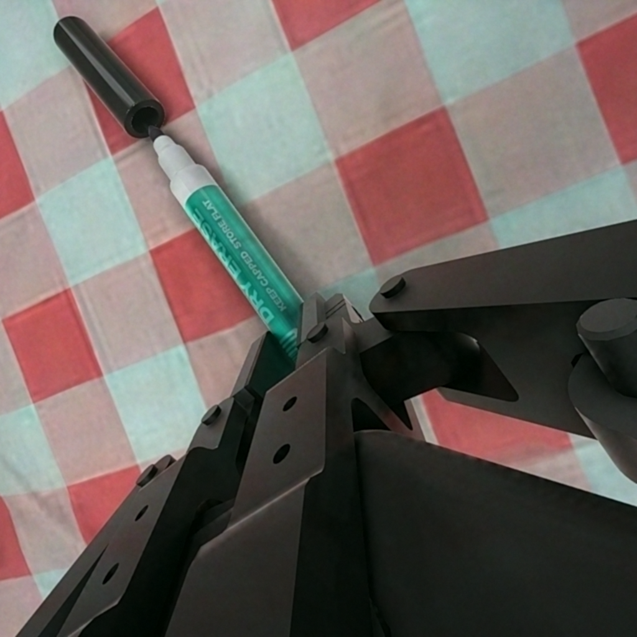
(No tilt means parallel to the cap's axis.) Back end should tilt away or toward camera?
away
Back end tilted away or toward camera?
toward
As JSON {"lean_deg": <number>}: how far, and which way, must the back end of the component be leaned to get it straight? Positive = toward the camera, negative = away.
{"lean_deg": -4.0}
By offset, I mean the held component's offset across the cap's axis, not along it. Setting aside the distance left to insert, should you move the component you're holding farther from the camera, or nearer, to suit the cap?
Nearer
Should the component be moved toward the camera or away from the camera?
toward the camera
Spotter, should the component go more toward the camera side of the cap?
Yes
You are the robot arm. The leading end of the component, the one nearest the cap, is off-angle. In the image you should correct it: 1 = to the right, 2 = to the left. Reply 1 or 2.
2
